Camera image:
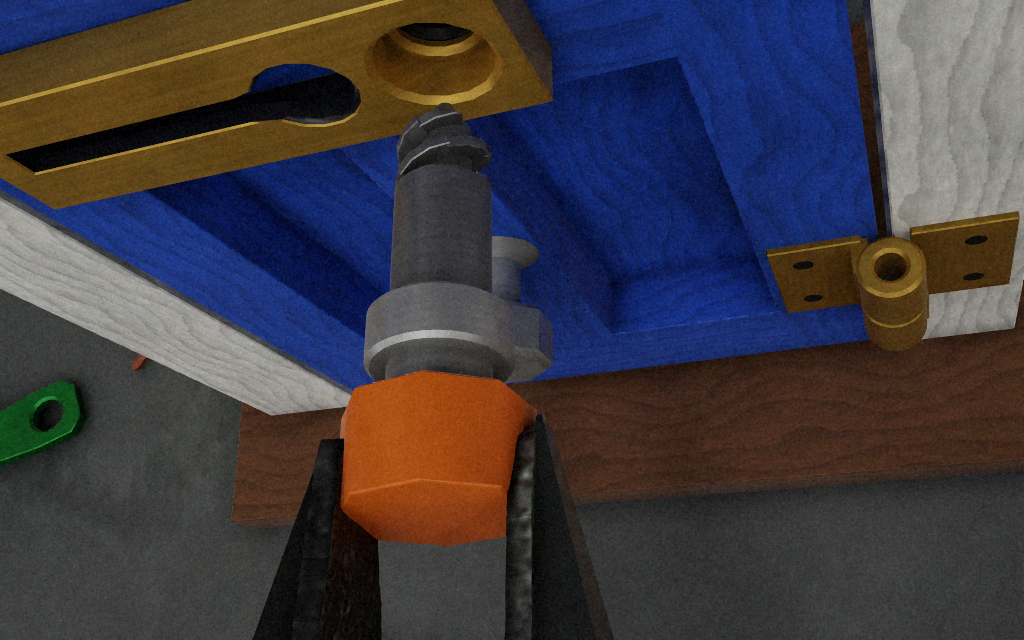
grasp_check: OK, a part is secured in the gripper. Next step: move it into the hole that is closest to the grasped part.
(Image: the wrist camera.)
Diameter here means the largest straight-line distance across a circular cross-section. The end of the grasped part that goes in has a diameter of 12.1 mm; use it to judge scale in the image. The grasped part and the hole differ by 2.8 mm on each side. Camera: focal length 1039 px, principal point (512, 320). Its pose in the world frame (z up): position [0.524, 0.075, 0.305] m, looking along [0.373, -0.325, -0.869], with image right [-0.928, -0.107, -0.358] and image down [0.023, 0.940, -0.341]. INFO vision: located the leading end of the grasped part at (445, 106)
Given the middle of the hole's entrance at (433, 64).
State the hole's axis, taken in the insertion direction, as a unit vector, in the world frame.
[0.12, -0.99, 0.00]
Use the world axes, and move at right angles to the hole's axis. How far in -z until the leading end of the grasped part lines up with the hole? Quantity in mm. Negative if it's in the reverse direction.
7.8
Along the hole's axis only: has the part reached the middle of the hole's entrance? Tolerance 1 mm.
No
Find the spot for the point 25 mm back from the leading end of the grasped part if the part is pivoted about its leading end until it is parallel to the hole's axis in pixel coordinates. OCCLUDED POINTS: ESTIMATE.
(441, 283)
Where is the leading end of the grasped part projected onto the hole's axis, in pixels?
(431, 144)
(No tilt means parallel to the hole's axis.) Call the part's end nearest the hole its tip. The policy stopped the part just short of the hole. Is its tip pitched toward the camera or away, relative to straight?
Its tip is pitched away from the camera.
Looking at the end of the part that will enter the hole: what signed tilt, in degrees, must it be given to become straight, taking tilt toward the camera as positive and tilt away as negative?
7.5°
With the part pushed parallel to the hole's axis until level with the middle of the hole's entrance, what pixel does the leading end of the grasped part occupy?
(447, 22)
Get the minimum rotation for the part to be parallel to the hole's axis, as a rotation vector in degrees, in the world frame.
[-7, -1, -3]
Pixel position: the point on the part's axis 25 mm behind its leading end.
(441, 270)
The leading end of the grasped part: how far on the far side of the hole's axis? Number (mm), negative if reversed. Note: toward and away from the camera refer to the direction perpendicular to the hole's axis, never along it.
-9.5
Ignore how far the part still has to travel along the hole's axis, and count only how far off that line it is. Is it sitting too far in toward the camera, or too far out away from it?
Too far in toward the camera
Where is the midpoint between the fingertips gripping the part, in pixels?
(440, 424)
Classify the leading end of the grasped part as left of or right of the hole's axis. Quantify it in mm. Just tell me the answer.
1.7 mm right
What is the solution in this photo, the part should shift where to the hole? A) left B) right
A
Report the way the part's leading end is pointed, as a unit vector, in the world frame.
[0.17, -0.98, -0.12]
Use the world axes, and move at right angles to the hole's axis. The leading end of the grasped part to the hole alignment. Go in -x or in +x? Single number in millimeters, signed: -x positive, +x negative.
-5.6
